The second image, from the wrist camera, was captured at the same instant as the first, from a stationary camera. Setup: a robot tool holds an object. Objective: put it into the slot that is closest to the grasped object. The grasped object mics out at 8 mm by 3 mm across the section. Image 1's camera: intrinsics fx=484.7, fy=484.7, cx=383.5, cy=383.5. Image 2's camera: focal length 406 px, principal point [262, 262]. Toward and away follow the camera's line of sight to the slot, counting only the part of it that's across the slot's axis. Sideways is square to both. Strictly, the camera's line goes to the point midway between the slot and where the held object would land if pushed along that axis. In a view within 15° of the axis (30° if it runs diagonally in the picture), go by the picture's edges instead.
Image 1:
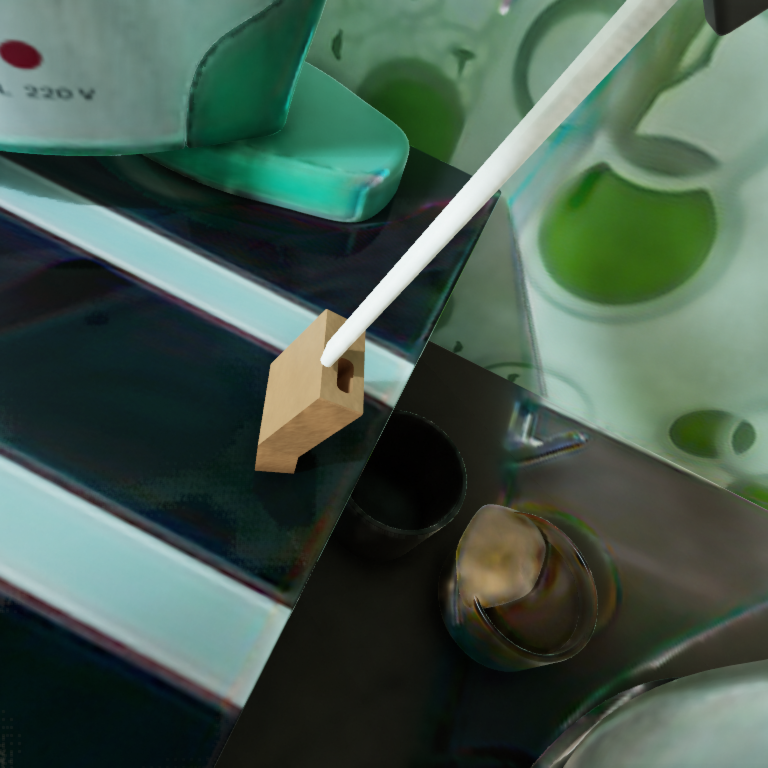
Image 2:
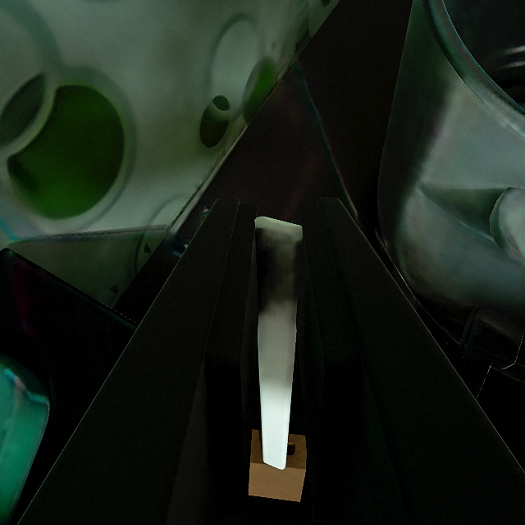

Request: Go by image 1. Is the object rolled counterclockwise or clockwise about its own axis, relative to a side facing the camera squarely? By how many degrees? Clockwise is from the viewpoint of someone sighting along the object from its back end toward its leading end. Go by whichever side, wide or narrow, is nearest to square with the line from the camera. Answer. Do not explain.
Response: 15° counterclockwise

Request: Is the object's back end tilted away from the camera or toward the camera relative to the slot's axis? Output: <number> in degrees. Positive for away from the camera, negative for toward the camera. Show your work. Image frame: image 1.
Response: Leading end at [329, 353]
50 mm back along its center line: [473, 195]
If it were straight, that would be at [493, 211]
The difference has a component of 5.5 px toward the camera
At about 2.29 px/mm, that's 5.5 / 2.29 = 2.4 mm
Its back end leans asin(2.4 / 50) = 3° that way, so its leading end points away from the camera
Answer: -3

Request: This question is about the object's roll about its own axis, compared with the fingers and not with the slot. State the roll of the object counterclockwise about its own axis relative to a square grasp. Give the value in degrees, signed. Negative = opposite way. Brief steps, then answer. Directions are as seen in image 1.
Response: Across its leading end, its midline runs from [324, 350] to [335, 357]
Square in the fingers, that would run from [324, 352] to [335, 355]
So it's rolled about 21° clockwise
Answer: -21

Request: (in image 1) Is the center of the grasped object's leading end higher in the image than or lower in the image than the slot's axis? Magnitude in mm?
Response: 6.3 mm higher

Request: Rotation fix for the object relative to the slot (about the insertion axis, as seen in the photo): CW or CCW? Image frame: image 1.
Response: CCW

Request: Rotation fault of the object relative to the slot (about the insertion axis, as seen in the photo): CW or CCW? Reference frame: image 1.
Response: CW

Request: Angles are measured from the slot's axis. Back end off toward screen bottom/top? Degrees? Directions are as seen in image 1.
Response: Toward screen top, 5°

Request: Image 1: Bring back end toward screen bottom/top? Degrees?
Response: Toward screen bottom, 5°

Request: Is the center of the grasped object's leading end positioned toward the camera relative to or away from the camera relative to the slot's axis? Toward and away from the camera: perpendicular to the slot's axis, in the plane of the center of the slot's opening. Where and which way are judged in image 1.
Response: Toward

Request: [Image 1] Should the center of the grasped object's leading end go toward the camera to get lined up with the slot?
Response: No
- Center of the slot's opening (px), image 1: [345, 375]
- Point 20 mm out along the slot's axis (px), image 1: [398, 334]
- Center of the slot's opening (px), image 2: [282, 447]
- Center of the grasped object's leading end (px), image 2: [274, 461]
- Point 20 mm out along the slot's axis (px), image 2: [284, 420]
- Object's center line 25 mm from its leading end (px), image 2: [274, 434]
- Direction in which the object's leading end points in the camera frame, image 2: [0.02, 0.68, 0.73]
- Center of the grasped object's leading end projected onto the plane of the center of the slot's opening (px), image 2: [274, 464]
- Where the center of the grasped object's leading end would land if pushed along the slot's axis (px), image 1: [324, 358]

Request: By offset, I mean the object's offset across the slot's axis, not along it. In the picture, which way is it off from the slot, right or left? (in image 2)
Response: left

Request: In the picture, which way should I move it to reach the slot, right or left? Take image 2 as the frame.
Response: right
